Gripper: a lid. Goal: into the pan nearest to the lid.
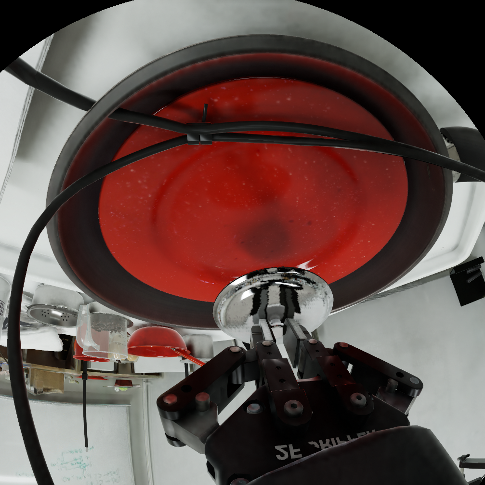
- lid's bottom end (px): (274, 312)
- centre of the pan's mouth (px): (266, 279)
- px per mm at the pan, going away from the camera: 0.6

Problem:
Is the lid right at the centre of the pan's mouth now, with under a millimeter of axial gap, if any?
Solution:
no
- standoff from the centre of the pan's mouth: 25 mm
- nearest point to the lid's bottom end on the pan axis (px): (270, 308)
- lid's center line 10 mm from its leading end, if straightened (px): (275, 324)
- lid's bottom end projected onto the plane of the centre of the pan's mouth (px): (269, 284)

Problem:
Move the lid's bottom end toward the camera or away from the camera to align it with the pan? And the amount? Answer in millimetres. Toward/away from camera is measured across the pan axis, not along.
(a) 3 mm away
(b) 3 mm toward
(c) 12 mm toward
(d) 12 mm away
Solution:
c

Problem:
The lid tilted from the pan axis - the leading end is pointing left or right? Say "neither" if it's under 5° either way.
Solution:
neither

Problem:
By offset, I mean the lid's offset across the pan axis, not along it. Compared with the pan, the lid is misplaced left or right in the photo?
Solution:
Right

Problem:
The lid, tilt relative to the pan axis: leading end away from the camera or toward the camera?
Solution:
away

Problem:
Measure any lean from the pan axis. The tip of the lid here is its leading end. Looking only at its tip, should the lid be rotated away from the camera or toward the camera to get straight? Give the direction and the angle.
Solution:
Toward the camera, 19°
